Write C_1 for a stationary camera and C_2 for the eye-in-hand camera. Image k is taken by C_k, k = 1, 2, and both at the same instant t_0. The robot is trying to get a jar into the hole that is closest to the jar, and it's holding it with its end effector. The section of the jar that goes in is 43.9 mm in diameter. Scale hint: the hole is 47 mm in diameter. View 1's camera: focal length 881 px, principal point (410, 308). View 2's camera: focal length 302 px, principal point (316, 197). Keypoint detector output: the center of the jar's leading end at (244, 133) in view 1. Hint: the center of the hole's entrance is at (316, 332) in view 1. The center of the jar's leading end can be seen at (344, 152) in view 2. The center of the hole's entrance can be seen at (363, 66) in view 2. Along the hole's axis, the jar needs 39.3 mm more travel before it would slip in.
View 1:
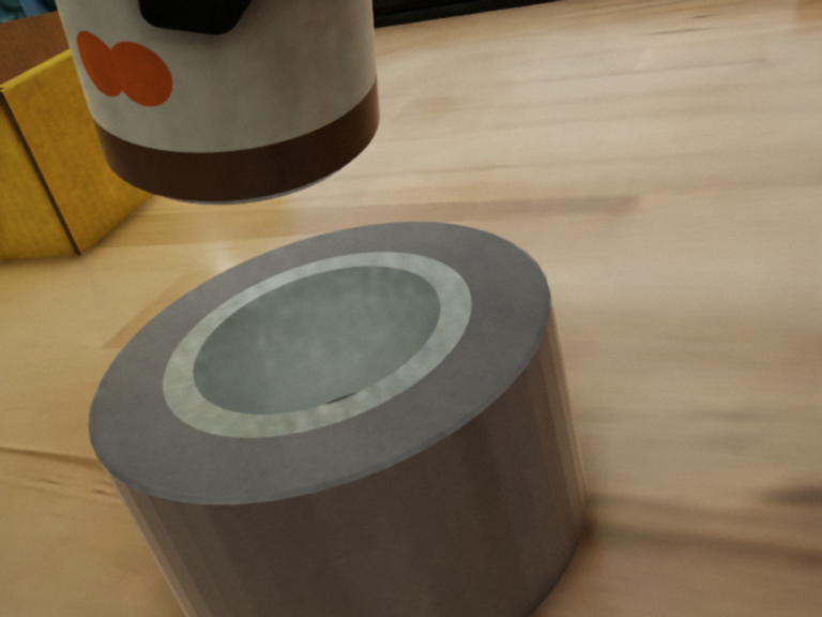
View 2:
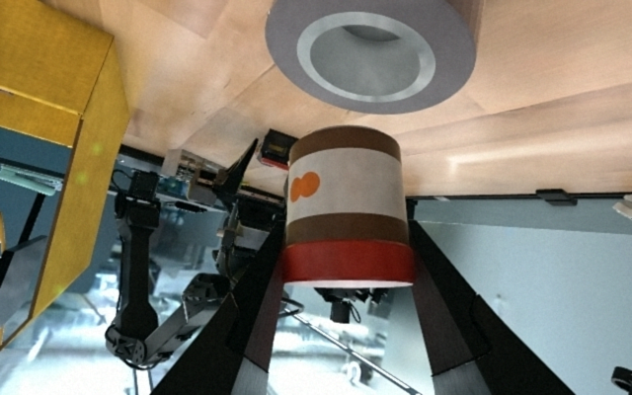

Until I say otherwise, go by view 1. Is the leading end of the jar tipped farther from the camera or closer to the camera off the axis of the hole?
Farther
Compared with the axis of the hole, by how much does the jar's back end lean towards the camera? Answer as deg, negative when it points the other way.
13.7
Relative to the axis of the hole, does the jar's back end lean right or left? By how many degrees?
8.3 degrees right
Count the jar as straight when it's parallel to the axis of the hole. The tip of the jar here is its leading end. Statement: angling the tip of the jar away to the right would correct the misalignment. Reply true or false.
true
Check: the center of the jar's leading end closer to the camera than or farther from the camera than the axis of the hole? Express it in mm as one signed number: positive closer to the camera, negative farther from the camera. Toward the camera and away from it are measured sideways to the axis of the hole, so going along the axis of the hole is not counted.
0
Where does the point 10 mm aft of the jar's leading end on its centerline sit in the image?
(233, 76)
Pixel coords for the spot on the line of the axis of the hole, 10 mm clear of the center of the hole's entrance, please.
(299, 286)
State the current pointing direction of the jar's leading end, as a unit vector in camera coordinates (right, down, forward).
[0.04, 0.75, 0.66]
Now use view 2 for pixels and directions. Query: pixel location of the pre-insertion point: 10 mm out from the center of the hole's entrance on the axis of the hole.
(358, 87)
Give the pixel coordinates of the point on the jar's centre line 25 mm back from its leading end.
(345, 211)
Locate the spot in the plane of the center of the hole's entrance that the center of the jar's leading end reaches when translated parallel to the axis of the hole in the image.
(363, 66)
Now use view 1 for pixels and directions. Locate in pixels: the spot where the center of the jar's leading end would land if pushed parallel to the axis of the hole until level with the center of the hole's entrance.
(316, 333)
